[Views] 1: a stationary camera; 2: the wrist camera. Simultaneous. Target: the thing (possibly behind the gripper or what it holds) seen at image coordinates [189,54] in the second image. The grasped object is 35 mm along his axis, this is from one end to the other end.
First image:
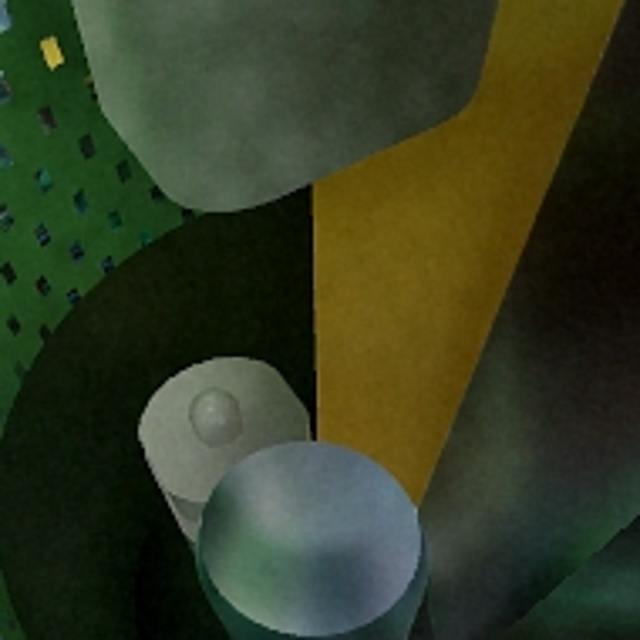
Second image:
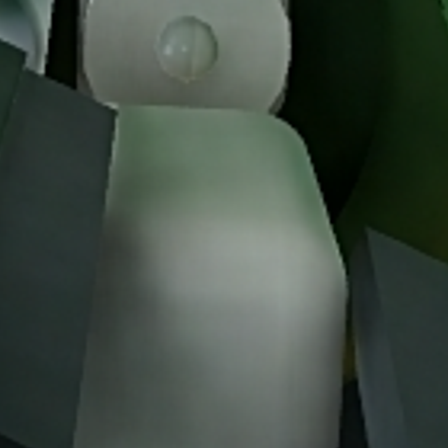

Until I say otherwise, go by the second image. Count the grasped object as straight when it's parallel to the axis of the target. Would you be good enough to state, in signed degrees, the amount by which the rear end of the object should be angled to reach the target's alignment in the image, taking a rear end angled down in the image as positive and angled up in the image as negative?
-2°

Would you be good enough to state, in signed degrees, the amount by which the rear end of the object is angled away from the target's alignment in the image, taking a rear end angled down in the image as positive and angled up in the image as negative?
+2°

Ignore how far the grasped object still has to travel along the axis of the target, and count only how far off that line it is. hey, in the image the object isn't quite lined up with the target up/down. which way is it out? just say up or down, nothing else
down

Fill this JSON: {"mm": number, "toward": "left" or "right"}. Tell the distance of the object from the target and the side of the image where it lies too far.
{"mm": 2.4, "toward": "left"}

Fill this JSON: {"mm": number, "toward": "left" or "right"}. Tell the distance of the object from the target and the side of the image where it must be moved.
{"mm": 2.4, "toward": "right"}

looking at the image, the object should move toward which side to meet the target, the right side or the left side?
the right side
